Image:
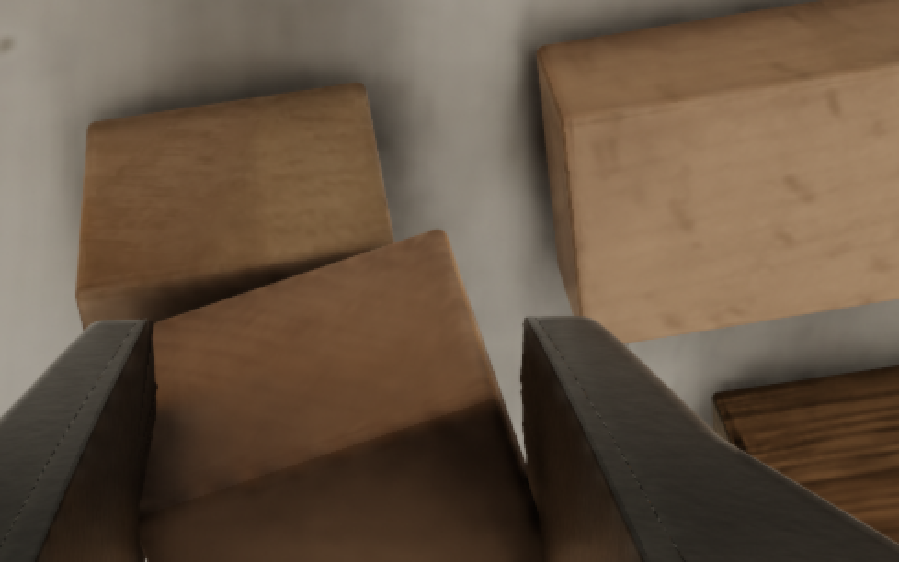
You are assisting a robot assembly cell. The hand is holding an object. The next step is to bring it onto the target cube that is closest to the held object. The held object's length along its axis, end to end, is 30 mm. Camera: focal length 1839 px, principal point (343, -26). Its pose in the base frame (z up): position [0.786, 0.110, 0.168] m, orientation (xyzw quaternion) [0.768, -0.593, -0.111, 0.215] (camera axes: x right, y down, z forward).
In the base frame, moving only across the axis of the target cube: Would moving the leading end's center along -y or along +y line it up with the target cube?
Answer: +y
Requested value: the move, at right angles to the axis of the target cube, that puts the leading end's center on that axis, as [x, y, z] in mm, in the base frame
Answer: [-3.0, 6.9, 0.0]
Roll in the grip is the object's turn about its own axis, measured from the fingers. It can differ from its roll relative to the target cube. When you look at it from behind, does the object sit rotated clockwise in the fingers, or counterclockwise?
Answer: counterclockwise
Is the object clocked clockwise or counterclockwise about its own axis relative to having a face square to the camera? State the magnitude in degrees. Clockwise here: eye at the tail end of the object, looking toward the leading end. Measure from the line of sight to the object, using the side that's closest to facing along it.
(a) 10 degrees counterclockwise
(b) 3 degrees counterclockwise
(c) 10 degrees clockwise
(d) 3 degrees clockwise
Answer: a
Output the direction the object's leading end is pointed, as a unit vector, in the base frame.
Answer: [-0.16, -0.04, -0.99]
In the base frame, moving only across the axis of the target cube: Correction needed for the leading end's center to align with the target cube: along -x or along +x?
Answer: -x
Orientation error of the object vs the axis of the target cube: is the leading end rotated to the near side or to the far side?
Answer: Far side
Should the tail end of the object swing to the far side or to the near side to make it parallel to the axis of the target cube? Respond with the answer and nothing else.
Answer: Far side
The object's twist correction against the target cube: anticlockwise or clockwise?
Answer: The twist correction is clockwise.
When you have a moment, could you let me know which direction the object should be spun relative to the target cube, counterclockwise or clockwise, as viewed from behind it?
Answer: Clockwise
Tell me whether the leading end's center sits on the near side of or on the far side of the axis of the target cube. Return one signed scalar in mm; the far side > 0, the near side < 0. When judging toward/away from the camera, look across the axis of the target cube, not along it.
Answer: -0.6
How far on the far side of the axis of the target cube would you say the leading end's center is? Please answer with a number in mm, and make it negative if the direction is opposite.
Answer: -0.6
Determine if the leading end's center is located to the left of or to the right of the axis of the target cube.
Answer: Right
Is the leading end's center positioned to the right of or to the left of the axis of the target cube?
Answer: Right
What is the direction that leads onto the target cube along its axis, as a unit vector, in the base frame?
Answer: [0.00, 0.00, -1.00]
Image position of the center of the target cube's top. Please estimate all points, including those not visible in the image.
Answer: (257, 394)
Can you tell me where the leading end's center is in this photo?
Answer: (339, 407)
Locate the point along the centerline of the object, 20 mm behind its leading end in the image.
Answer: (359, 534)
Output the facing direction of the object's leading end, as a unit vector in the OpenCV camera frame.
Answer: [-0.09, -0.31, 0.95]
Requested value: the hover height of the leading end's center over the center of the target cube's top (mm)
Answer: 3.8 mm
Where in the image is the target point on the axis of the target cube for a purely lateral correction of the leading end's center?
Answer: (259, 420)
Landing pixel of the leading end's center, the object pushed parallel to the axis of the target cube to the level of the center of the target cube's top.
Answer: (335, 381)
